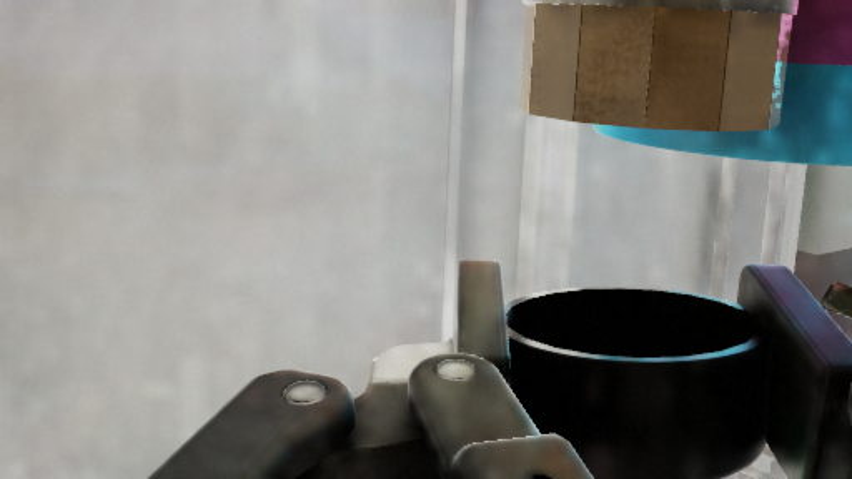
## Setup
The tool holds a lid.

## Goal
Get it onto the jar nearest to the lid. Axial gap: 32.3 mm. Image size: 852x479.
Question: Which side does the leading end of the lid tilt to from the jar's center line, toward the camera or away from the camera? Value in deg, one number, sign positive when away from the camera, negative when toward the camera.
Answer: 1
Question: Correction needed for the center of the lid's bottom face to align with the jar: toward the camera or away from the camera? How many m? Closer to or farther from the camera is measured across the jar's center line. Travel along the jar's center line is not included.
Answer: Can't tell exactly from this view: somewhere between 0.0100 m toward and 0.0010 m away. I'd look again from closer, or from another side.
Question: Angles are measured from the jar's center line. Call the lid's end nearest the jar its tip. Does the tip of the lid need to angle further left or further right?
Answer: Further right
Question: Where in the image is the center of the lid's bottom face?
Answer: (628, 318)
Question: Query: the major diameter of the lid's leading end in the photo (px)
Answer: 281 px
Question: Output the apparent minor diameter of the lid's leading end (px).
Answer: 76 px
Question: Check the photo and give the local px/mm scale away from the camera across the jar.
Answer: 0.7
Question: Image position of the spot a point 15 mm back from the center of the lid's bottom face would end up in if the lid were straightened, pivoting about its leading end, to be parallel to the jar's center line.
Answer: (620, 406)
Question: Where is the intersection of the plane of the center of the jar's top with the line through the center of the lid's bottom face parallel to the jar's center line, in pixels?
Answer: (648, 116)
